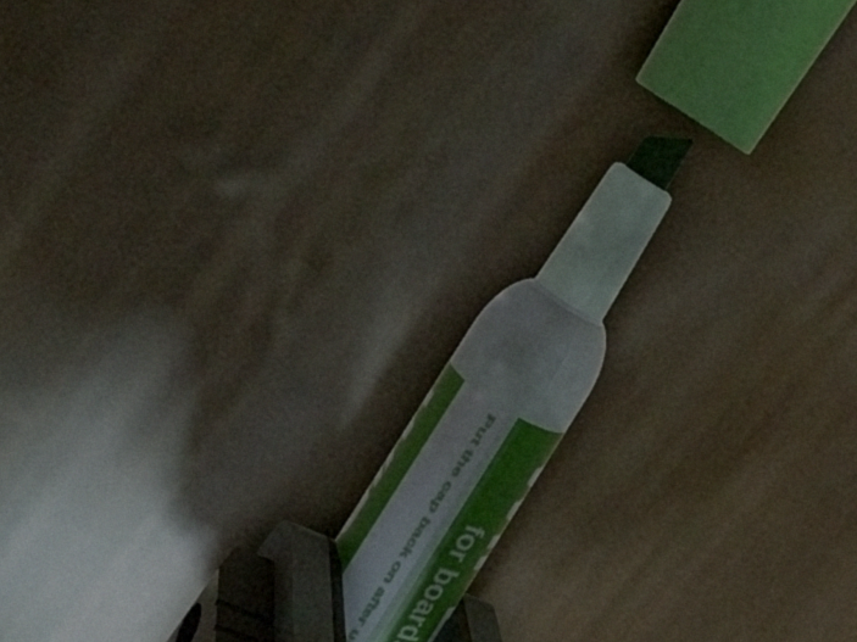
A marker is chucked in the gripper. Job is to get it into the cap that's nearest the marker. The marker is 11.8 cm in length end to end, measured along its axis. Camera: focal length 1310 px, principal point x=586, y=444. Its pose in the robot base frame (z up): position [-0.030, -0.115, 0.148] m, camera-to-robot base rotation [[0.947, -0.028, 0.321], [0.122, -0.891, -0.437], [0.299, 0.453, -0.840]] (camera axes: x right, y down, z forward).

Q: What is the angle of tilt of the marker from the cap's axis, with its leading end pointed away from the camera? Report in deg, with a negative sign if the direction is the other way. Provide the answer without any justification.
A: 1.5

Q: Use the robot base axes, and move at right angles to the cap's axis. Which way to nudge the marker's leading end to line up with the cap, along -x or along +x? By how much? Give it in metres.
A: +x, 0.0008 m

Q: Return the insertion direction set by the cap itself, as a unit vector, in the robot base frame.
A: [0.45, 0.89, 0.00]

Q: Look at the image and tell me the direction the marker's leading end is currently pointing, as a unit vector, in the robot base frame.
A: [0.46, 0.89, -0.03]

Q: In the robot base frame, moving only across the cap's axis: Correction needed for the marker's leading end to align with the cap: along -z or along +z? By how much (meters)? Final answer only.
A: -z, 0.0019 m
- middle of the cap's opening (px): x=692, y=117
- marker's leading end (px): x=682, y=133
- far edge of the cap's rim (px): x=691, y=118
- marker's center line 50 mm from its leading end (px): x=456, y=489
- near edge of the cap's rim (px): x=692, y=117
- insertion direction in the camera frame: [0.53, -0.81, -0.24]
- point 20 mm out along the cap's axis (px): x=598, y=265
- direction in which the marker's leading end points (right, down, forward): [0.53, -0.82, -0.22]
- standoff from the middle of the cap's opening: 0.0020 m
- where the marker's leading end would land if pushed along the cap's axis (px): x=692, y=118
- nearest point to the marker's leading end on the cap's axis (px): x=682, y=132
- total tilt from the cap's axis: 1.5°
